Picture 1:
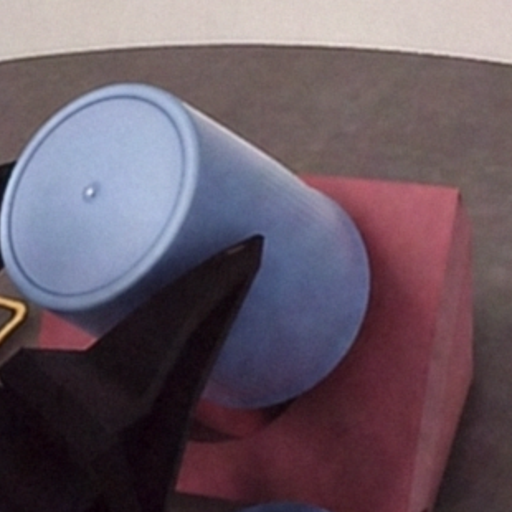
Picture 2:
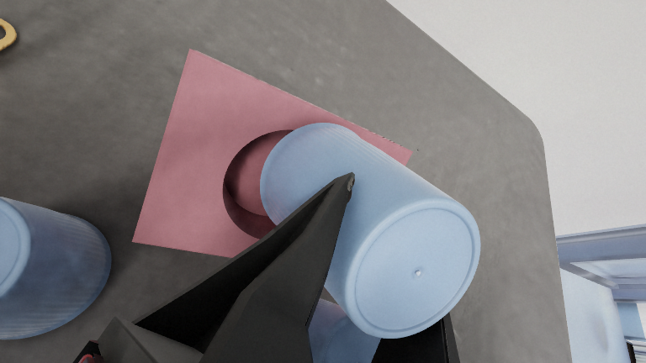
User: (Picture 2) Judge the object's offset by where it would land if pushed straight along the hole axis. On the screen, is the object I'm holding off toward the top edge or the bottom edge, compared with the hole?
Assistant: top
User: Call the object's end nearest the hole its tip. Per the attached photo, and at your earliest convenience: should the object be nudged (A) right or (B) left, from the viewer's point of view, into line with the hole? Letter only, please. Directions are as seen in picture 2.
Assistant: B
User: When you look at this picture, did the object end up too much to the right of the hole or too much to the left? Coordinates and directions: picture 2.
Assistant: right
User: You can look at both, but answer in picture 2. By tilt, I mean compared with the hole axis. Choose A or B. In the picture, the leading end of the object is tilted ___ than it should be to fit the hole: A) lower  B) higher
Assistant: A
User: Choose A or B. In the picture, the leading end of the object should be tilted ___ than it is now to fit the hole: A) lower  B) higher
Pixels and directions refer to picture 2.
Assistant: B
